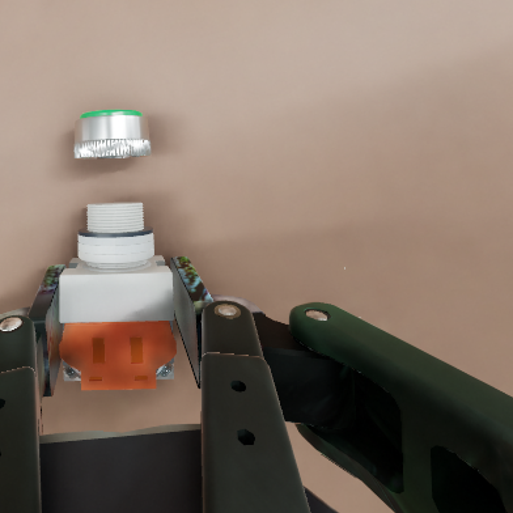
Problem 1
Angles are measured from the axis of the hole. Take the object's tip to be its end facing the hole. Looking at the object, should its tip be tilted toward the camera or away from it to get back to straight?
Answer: toward
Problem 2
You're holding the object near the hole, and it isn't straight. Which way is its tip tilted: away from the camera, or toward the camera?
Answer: away
